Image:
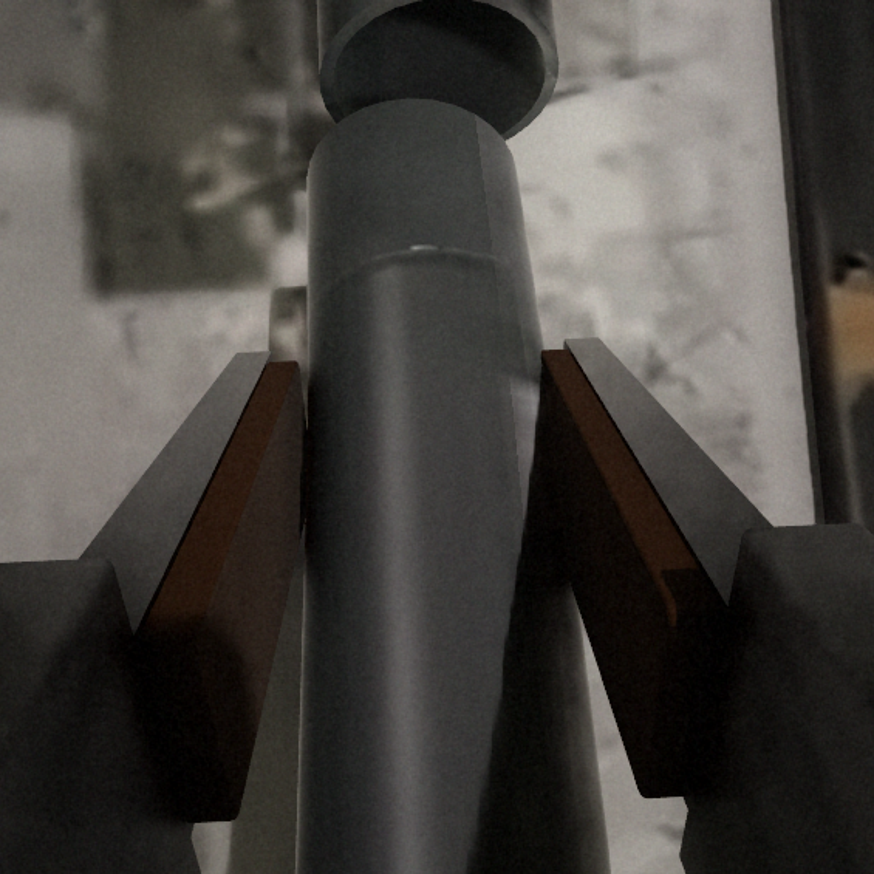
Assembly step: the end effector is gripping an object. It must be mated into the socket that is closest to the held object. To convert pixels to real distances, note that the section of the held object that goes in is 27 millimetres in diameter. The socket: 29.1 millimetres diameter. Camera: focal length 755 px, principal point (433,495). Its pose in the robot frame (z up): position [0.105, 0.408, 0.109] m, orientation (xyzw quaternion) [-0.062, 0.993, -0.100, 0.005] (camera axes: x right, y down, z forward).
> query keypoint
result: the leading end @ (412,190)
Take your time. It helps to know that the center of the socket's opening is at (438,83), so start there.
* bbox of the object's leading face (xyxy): [307, 97, 517, 262]
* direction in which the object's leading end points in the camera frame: [-0.04, -0.91, 0.40]
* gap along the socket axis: 19 mm
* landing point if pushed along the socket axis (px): (405,62)
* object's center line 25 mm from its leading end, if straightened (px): (424,375)
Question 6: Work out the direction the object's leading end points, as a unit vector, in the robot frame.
[0.16, -0.96, -0.21]
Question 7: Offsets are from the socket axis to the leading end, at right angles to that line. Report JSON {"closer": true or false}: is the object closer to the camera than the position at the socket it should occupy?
{"closer": true}
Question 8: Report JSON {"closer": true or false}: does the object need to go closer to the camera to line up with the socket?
{"closer": false}
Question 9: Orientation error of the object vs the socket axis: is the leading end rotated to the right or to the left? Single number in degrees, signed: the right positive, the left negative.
+0.6
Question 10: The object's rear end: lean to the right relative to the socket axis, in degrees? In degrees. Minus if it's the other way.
-0.6
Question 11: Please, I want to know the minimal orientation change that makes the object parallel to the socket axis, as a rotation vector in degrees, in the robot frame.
[-13, -2, 1]
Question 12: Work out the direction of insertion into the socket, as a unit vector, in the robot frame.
[0.18, -0.98, 0.02]
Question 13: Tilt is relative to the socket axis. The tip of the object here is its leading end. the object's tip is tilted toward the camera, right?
no
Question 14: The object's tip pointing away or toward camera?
away
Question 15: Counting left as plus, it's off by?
4 mm
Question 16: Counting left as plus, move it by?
-4 mm
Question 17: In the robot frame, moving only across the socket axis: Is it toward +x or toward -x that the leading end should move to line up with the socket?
-x
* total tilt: 13.5 degrees
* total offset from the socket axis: 6 mm
